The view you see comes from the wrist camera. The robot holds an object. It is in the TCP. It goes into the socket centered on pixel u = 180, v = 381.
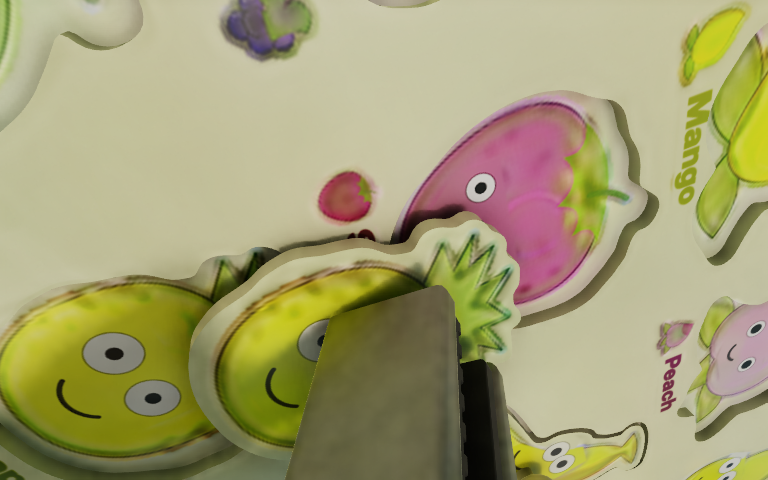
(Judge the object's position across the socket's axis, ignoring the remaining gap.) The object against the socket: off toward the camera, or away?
toward the camera
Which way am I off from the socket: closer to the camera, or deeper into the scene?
Closer to the camera.
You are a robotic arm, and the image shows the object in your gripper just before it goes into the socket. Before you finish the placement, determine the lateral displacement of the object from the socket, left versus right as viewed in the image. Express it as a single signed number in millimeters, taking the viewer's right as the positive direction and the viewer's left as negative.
+34 mm
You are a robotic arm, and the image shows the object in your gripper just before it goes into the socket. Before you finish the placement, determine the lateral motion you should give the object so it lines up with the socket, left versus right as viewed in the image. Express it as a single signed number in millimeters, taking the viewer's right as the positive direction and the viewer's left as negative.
-34 mm
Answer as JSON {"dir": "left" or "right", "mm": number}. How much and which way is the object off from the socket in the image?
{"dir": "right", "mm": 34}
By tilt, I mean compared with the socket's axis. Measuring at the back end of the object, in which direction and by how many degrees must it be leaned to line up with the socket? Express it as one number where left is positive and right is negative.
+1.8°
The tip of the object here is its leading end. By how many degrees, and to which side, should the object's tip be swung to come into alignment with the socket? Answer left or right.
1.8 degrees, right
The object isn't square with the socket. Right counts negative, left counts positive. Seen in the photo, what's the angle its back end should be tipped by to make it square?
1.8°
